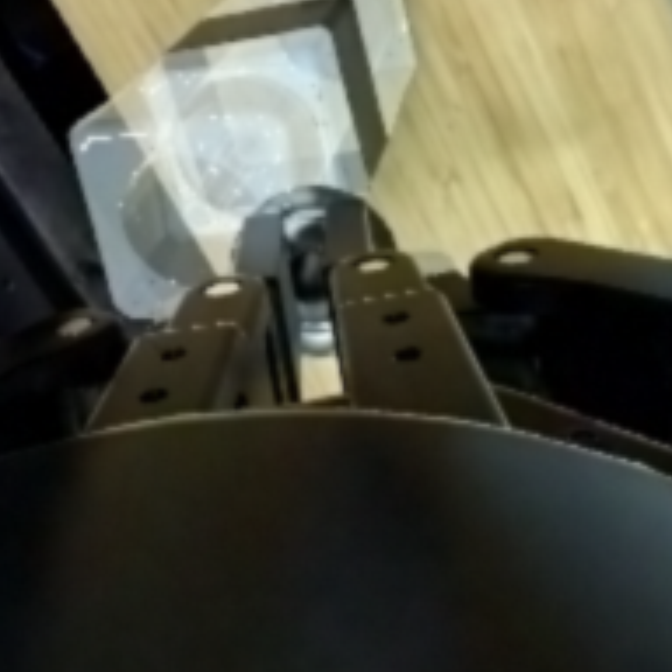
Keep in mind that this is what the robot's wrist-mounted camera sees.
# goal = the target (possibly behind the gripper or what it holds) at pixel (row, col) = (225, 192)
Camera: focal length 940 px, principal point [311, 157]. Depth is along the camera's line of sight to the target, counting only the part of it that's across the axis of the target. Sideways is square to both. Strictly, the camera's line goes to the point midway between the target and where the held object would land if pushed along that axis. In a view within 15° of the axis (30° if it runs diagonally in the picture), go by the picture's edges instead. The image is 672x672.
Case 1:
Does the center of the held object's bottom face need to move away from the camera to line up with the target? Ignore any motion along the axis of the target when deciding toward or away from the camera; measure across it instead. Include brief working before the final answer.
Leading end at [314, 271], target at [192, 225]
Gap along the axis ≈ 12.9 mm
Pushed straight on, it lands at [329, 236]
Its miss has a component of 55.7 px towards the camera
Scale that way ≈ 4.17 px/mm
Offset = 55.7 / 4.17 = 13.4 mm
=> yes

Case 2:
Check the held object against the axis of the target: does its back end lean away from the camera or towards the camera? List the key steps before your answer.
Leading end at [314, 271]
10 mm back along its center line: [313, 276]
If it were straight, that would be at [302, 301]
The difference has a component of 22.5 px towards the camera
At about 4.69 px/mm, that's 22.5 / 4.69 = 4.8 mm
Its back end leans asin(4.8 / 10) = 29° that way, so its leading end points away from the camera
=> towards

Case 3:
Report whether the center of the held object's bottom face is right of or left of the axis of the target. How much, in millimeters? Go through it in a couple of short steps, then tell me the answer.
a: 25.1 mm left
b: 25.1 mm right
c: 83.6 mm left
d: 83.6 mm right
Leading end at [314, 271], target at [192, 225]
Gap along the axis ≈ 12.9 mm
Pushed straight on, it lands at [329, 236]
Its miss has a component of 125.3 px right
Scale that way ≈ 5.0 px/mm
Offset = 125.3 / 5.0 = 25.1 mm
=> b

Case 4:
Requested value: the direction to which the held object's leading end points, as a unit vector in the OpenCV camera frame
[0.04, 0.03, 1.00]

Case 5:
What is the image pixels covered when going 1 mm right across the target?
4.9

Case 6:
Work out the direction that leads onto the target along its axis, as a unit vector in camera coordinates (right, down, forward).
[0.22, -0.42, 0.88]

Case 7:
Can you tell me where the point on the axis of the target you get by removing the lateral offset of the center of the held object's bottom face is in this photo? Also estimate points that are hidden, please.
[170, 257]

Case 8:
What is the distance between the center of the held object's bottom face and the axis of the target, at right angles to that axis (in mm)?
28.4 mm
